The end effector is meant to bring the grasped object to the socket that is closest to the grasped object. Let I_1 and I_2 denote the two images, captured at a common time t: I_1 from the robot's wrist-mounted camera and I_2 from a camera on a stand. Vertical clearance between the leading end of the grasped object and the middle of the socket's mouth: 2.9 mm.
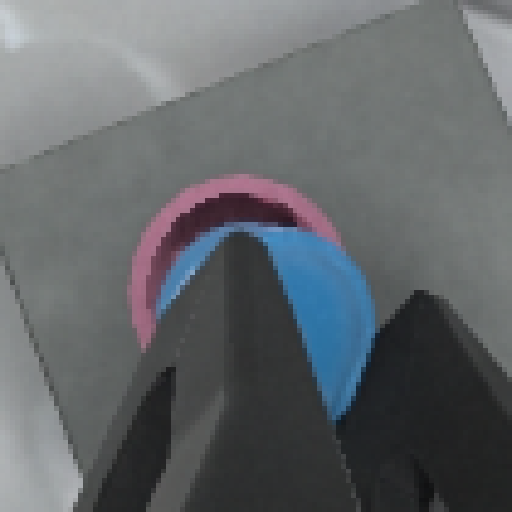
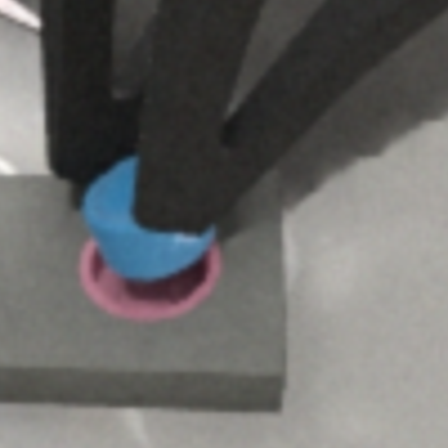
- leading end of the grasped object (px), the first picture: (239, 317)
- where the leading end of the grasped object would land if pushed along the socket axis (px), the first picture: (234, 314)
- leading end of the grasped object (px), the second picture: (159, 242)
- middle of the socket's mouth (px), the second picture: (149, 262)
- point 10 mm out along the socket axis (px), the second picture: (146, 223)
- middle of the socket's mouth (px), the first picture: (241, 290)
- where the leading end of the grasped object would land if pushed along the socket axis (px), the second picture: (159, 253)
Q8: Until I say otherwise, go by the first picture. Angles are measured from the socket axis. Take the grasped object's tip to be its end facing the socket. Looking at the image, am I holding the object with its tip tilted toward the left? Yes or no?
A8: Yes
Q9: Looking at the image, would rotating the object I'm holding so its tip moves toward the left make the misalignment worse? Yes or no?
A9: Yes
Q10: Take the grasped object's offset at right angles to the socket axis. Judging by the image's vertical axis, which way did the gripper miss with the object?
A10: Down
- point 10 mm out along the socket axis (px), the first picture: (258, 297)
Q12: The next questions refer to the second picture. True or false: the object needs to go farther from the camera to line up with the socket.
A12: False
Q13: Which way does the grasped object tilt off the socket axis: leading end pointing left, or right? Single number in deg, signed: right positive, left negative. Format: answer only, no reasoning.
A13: 12
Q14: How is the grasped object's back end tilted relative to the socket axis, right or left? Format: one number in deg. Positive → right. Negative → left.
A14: -12
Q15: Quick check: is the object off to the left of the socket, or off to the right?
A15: It's off to the right.
